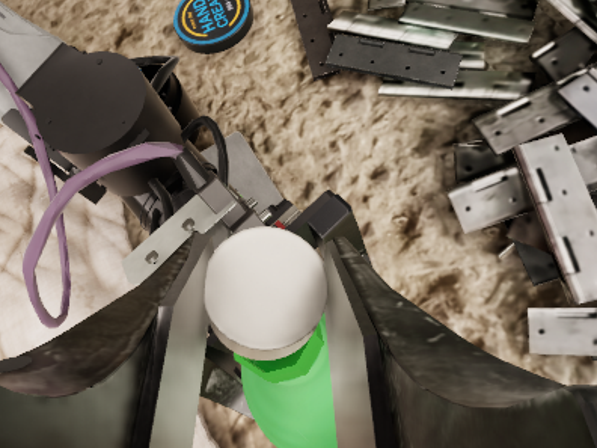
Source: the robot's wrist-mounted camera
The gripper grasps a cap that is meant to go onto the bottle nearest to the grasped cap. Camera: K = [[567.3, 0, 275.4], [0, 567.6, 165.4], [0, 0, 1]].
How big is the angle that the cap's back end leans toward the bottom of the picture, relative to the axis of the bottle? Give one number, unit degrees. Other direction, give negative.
-2
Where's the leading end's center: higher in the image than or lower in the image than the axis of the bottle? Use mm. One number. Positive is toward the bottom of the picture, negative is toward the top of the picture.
-6.0
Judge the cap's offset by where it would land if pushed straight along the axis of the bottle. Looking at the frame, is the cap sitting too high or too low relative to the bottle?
Too high
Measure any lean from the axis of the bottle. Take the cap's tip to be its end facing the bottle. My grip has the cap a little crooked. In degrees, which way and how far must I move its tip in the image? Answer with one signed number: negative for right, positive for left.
-16°
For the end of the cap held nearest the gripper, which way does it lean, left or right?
right
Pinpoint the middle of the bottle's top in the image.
(271, 330)
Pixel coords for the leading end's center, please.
(264, 301)
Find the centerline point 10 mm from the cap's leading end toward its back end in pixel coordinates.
(265, 290)
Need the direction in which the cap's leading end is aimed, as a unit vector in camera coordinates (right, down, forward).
[-0.04, 0.47, 0.88]
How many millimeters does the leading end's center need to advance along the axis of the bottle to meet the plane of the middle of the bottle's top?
8.1 mm
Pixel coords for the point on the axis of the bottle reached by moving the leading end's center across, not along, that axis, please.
(264, 324)
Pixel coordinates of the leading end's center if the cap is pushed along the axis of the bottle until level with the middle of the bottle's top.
(271, 307)
